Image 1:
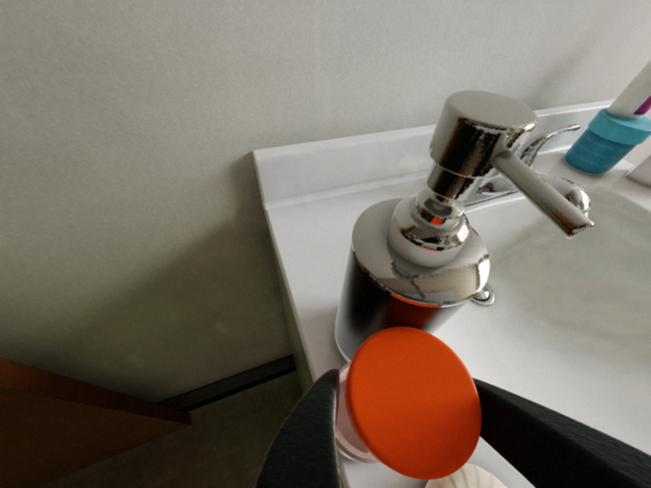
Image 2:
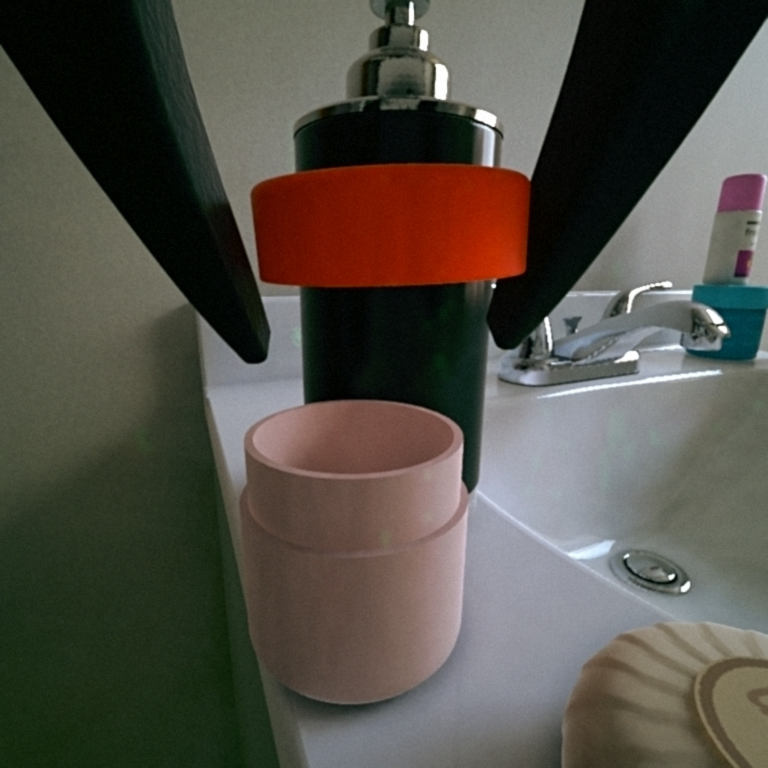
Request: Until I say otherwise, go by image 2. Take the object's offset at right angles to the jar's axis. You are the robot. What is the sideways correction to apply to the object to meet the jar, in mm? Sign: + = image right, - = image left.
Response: -8.1 mm

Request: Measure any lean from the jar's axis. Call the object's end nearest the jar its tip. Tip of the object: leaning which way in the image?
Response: Right

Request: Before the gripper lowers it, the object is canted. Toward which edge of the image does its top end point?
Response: Left

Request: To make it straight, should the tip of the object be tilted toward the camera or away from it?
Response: The tip should be tilted 3° toward the camera.
